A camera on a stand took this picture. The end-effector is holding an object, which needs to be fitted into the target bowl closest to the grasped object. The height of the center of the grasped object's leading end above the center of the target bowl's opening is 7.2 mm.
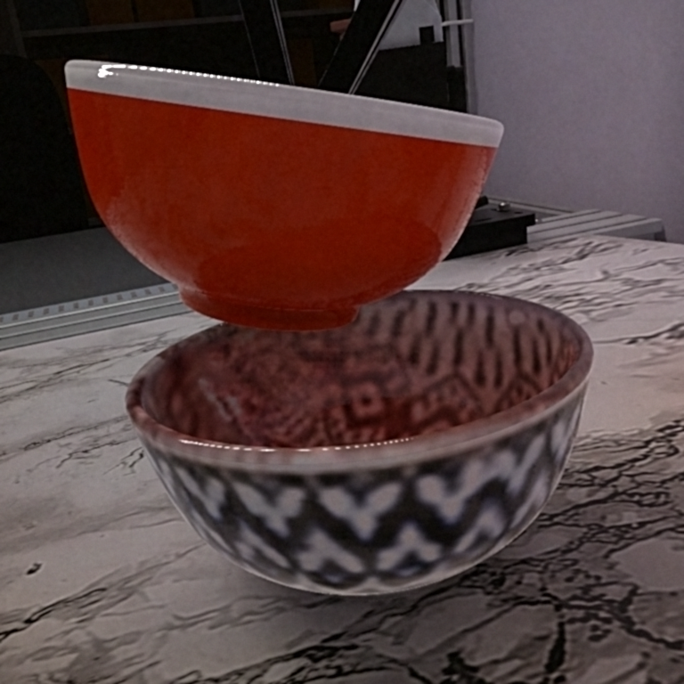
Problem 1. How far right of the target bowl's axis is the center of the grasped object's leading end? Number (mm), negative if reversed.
-22

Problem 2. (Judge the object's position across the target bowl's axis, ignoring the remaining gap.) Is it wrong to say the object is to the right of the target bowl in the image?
Yes

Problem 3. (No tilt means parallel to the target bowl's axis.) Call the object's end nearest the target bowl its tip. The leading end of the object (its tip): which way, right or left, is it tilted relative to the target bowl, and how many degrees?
Left, 14°

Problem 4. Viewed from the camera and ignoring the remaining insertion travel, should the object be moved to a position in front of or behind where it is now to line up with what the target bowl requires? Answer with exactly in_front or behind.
in_front

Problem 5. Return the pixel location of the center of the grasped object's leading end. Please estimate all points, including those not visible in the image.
(269, 304)

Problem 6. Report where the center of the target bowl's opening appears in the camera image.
(354, 347)

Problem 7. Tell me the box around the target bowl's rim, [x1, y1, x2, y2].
[138, 291, 577, 445]

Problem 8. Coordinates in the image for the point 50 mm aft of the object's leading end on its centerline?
(287, 133)

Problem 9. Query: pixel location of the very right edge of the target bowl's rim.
(563, 318)

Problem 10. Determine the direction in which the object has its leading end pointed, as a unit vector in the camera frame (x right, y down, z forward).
[-0.13, 0.95, 0.29]

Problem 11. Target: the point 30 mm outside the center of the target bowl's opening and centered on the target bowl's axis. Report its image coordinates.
(341, 236)

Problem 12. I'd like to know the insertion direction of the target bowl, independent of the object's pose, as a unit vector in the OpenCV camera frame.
[0.12, 0.94, 0.31]

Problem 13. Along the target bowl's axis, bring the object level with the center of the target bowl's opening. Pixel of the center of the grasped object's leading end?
(273, 327)

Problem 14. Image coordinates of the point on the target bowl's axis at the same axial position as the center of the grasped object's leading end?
(351, 322)

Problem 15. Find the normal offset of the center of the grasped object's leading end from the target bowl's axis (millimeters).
38 mm
